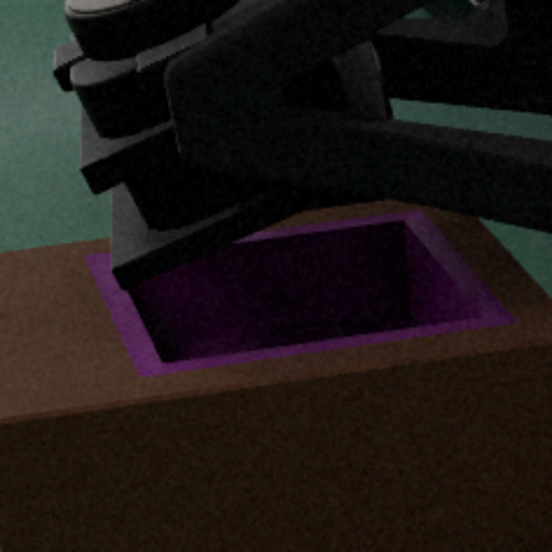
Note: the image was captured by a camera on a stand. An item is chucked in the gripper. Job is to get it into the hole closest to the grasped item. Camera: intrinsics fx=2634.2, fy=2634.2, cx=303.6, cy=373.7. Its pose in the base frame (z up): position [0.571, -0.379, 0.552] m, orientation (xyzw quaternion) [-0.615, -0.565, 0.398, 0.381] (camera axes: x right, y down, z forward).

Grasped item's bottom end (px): [256, 172]
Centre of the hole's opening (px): [290, 287]
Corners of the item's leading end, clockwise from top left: [120, 177], [379, 60], [407, 166], [122, 293]
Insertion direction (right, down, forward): [0.06, 0.92, 0.39]
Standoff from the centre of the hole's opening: 17.7 mm
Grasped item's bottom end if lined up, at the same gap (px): [283, 174]
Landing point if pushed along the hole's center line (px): [264, 284]

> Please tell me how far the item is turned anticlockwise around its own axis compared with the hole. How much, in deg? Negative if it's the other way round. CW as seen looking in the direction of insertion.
-10.4

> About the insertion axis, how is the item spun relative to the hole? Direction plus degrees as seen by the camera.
CW 10.4°

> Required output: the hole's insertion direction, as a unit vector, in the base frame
[0.00, 0.00, -1.00]

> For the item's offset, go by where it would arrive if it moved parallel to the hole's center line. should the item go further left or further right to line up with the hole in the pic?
further right

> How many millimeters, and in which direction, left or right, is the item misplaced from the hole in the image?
3.9 mm, left

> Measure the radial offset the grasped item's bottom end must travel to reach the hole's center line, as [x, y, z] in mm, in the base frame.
[2.1, 3.9, 0.0]

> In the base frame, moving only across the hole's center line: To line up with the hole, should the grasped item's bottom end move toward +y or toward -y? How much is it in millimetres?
3.9 mm +y

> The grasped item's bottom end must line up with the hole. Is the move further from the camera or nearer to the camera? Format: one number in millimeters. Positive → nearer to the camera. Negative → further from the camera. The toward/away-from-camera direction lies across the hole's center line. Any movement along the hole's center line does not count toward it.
2.0

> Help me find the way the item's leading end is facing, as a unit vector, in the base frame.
[-0.08, 0.36, -0.93]

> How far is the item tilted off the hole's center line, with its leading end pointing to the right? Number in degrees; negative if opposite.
21.2

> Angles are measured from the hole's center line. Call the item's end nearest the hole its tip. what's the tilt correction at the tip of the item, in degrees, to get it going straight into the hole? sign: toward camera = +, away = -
+5.3°

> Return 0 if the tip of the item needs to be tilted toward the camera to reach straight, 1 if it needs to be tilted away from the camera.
0
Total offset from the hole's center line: 4.4 mm
